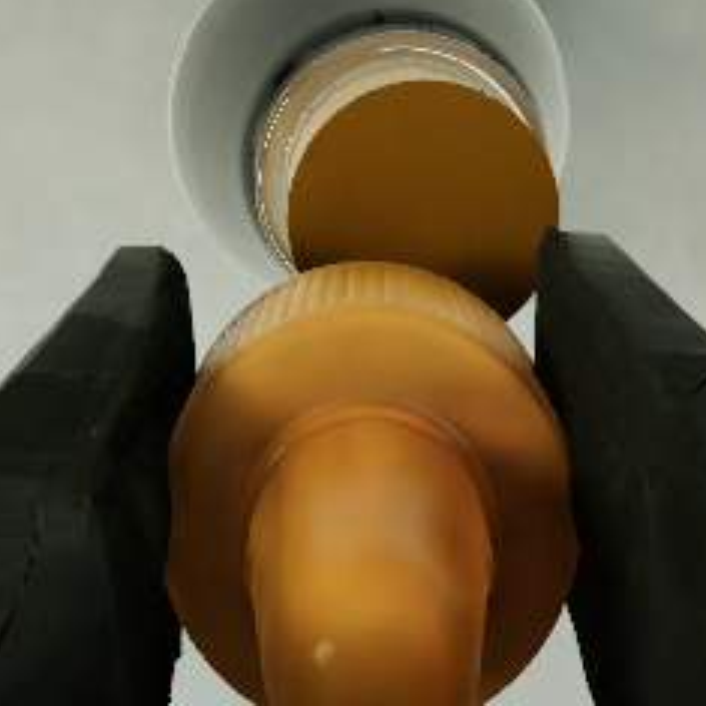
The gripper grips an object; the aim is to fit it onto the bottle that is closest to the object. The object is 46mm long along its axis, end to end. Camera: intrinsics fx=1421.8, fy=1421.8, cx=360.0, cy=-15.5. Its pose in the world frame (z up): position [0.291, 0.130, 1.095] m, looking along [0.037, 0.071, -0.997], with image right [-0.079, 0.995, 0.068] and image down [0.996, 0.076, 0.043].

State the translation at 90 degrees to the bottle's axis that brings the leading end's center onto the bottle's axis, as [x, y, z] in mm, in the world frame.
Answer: [-17.0, 4.9, 0.0]
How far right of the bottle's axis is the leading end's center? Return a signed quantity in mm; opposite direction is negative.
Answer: -11.0
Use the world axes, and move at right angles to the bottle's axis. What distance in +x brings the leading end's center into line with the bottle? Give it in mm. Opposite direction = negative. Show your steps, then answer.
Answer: Move right ≈ 11.0 mm, along [-0.39, 0.92, 0.00]
Move away from the camera ≈ -13.8 mm, along [0.92, 0.39, 0.00]
x: 11.0 × -0.39 + -13.8 × 0.92 = -17.0 mm
=> -17.0
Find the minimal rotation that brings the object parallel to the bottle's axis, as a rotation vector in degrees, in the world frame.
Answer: [-4, 5, 0]
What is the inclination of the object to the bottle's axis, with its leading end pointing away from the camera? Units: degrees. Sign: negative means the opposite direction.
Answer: 6
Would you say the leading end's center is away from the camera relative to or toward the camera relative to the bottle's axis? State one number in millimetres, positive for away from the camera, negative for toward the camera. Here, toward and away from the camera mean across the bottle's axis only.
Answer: 13.8
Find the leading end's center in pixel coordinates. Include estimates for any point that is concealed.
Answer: (367, 448)
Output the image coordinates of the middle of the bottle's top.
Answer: (424, 216)
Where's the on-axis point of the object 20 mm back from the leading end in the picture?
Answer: (368, 528)
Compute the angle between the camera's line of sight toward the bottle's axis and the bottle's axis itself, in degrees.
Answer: 13°
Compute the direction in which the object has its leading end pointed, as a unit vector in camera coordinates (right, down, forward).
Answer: [0.00, 0.05, 1.00]
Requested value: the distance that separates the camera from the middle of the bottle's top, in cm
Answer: 13.2 cm
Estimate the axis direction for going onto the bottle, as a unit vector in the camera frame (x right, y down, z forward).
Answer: [-0.07, -0.04, 1.00]
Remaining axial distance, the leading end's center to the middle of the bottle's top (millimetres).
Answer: Hard to tell from nearly end-on: roughly 8 to 23 mm. A side view would help.
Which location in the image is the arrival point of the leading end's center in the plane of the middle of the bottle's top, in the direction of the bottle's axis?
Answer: (356, 395)
